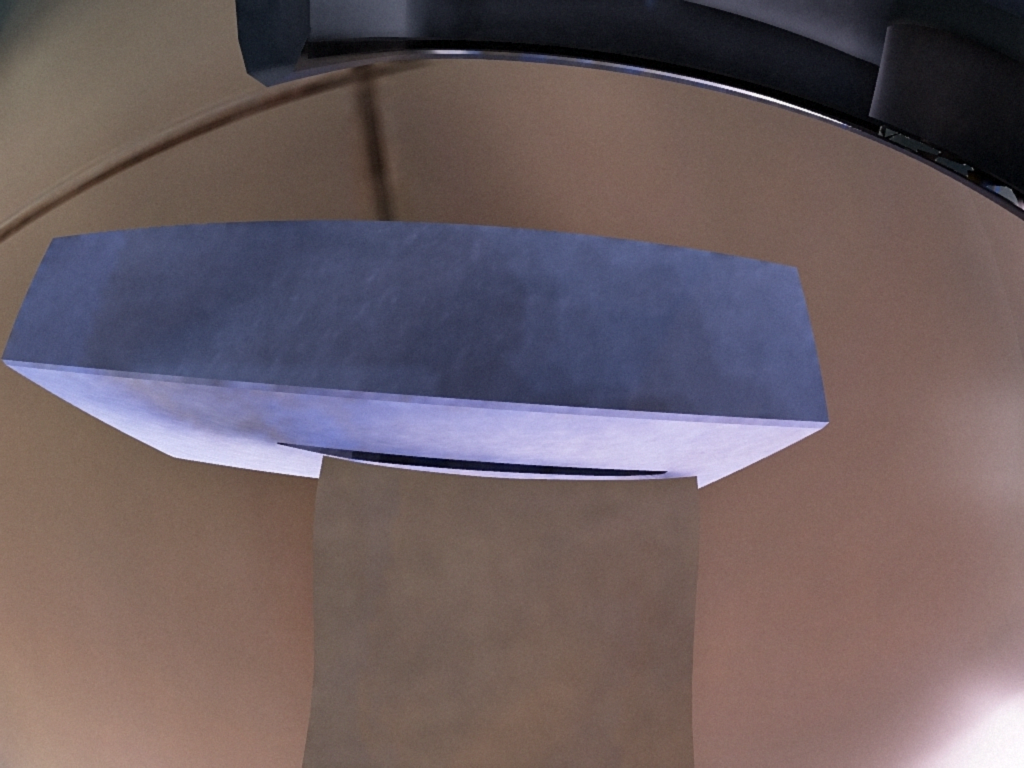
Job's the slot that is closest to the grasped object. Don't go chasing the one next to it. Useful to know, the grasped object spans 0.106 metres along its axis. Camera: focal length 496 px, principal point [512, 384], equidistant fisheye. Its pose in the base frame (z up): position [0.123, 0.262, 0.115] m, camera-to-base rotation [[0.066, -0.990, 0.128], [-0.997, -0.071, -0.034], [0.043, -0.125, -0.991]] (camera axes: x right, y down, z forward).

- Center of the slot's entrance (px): [468, 465]
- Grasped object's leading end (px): [512, 471]
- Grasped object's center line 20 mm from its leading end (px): [504, 606]
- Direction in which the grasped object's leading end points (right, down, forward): [0.05, -0.86, 0.50]
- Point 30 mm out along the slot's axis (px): [454, 670]
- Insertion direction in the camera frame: [0.05, -0.93, 0.37]
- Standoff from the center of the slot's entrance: 0.2 mm
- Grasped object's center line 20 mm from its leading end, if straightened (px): [505, 606]
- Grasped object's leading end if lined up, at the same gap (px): [468, 467]
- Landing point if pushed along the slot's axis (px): [512, 469]
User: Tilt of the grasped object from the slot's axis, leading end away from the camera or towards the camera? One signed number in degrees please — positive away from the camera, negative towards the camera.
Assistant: 8.1
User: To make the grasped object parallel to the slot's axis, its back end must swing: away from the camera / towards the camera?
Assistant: Away
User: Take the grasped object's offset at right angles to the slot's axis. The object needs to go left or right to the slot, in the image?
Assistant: Left
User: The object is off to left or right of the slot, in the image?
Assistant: Right
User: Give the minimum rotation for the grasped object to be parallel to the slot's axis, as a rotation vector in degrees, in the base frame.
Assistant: [0, -8, 1]
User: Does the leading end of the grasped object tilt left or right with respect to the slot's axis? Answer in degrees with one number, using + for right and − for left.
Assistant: 0.6
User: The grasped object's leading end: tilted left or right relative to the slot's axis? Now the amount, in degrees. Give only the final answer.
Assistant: 0.6° right
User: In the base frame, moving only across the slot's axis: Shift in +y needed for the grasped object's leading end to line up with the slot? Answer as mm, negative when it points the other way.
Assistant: 6.5
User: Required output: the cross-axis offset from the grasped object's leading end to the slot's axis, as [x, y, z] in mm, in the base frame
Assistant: [0.2, 6.5, 0.9]
